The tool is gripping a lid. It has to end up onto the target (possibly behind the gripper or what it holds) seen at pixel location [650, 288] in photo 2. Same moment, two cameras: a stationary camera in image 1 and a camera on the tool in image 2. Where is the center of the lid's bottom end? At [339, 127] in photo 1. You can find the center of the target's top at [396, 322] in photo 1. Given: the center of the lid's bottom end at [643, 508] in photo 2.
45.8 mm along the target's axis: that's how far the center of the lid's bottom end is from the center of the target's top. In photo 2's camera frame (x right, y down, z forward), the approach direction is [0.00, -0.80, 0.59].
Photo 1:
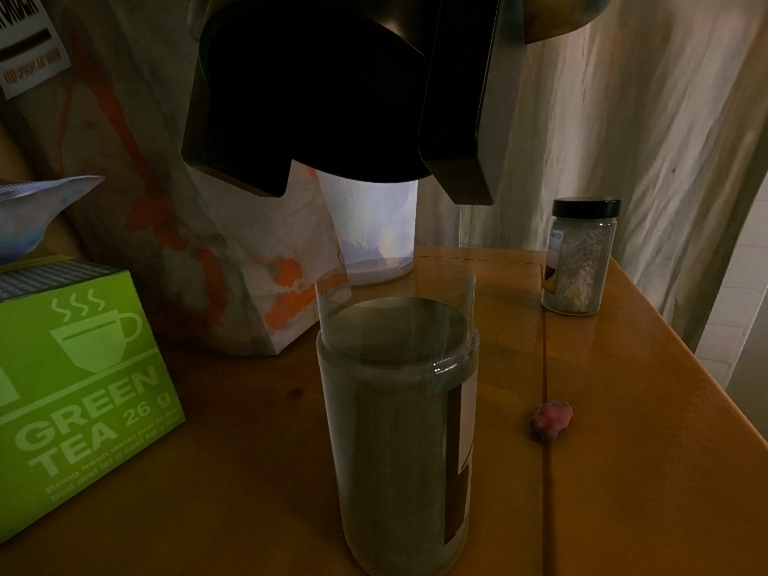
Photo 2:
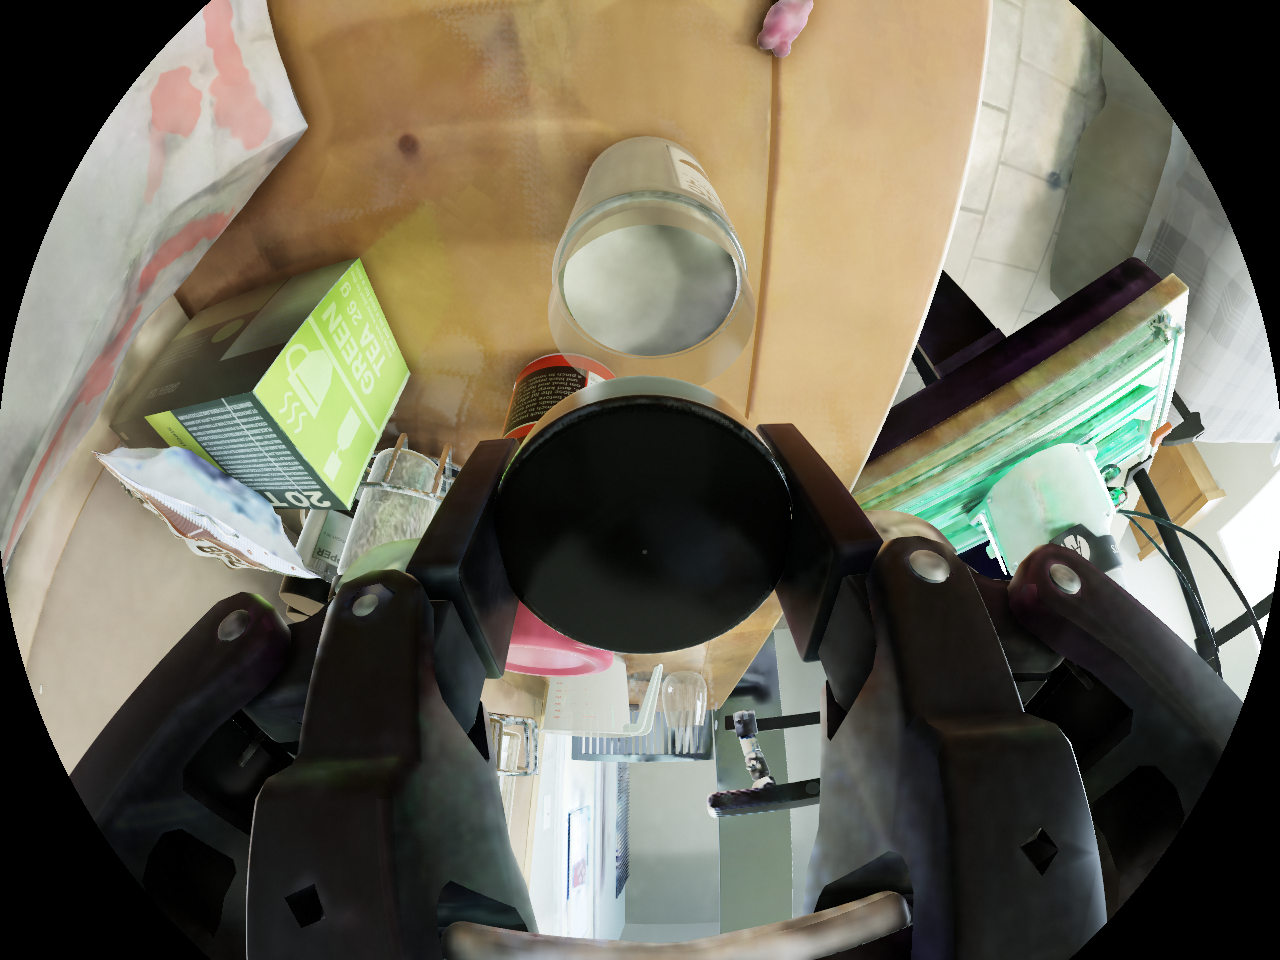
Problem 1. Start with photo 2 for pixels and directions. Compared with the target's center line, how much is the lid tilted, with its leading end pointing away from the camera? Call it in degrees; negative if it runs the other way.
28.0
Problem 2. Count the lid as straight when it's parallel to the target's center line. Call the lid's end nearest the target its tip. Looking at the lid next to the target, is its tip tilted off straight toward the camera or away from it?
Its tip is tilted off away from the camera.
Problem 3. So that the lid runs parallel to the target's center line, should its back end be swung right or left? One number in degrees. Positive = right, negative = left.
-1.2
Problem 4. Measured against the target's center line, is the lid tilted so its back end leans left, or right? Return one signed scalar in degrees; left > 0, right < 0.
-1.2
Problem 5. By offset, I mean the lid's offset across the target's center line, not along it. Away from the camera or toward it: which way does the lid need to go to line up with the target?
toward
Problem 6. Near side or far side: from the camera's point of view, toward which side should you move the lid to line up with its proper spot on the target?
Near side
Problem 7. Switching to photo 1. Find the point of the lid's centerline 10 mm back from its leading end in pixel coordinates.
[350, 76]
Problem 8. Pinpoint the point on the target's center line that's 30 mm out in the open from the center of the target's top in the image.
[391, 207]
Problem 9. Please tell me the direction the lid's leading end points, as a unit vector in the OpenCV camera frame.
[-0.20, 0.98, -0.07]
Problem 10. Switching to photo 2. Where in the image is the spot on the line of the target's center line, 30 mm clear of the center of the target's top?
[654, 377]
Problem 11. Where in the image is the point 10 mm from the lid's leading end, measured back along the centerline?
[644, 542]
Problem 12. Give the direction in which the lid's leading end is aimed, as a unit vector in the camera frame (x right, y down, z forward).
[-0.01, -0.43, 0.90]
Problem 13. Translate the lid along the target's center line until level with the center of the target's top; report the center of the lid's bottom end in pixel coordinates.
[642, 343]
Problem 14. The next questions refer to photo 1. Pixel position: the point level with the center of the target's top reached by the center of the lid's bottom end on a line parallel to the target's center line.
[359, 346]
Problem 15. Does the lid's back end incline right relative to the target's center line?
Yes
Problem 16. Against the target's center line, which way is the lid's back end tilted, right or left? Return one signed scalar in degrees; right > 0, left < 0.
15.4
